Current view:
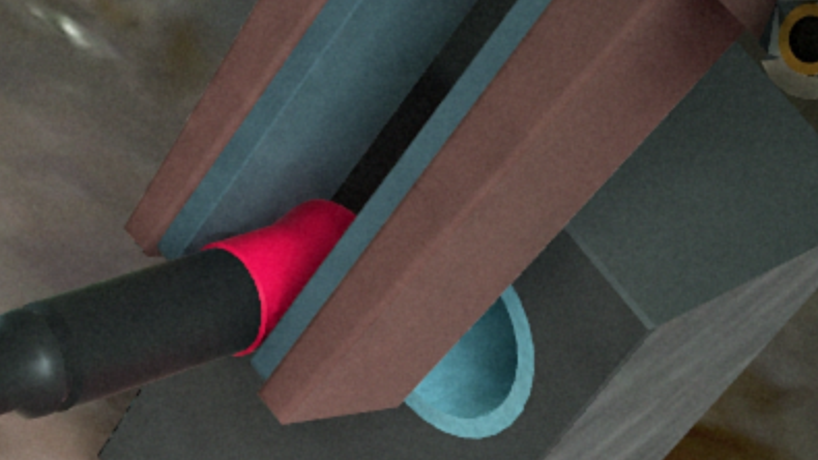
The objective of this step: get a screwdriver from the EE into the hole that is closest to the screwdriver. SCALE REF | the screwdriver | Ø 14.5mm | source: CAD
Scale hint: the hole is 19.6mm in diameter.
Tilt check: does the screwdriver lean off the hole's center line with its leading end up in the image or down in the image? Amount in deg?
Down, 4°
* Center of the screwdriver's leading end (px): [336, 264]
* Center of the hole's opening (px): [447, 332]
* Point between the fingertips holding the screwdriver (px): [278, 295]
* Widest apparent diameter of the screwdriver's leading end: 139 px
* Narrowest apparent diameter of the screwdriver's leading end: 91 px
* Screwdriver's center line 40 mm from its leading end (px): [38, 359]
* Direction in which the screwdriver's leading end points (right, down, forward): [0.74, -0.25, 0.63]
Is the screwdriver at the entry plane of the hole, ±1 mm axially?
No
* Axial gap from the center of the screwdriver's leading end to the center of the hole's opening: 11.3 mm
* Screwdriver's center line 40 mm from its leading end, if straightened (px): [49, 388]
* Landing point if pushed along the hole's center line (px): [409, 232]
